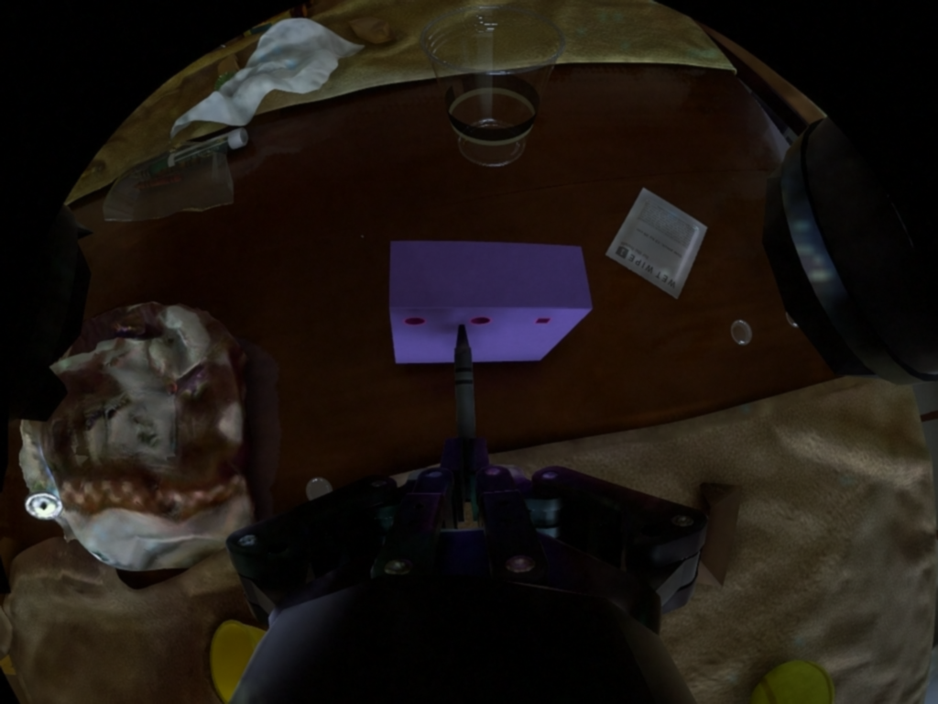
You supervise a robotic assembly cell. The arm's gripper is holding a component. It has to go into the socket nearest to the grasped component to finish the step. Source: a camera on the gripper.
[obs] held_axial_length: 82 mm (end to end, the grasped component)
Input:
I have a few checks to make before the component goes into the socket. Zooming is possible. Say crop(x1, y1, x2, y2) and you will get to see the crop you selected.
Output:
crop(410, 300, 510, 400)
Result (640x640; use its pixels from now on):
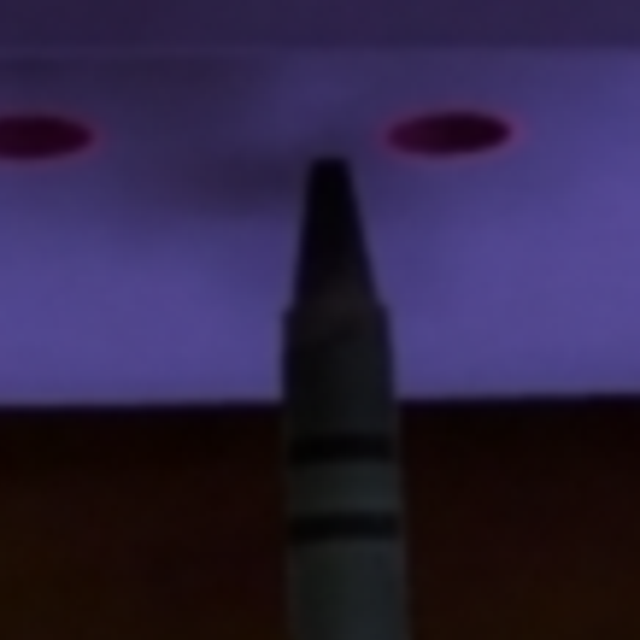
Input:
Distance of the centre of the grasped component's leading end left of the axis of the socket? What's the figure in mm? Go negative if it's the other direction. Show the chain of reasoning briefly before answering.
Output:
Leading end at [328, 155], socket at [449, 135]
Gap along the axis ≈ 0.2 mm
Pushed straight in, it lands at [328, 153]
Its miss has a component of 121.9 px left
Scale that way ≈ 13.65 px/mm
Offset = 121.9 / 13.65 = 8.9 mm
Final answer: 8.9
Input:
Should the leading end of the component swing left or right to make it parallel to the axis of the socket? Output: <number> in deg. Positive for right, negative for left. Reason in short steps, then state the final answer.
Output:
Leading end at [328, 155]
30 mm back along its center line: [346, 556]
If it were straight, that would be at [351, 554]
The difference has a component of 5.0 px left
At about 14.18 px/mm, that's 5.0 / 14.18 = 0.4 mm
Its back end leans asin(0.4 / 30) = 1° that way, so its leading end points right
Final answer: -1
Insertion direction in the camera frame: [-0.06, -0.95, 0.29]
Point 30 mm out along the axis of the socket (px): [478, 537]
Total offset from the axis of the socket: 9.2 mm
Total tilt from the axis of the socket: 1°
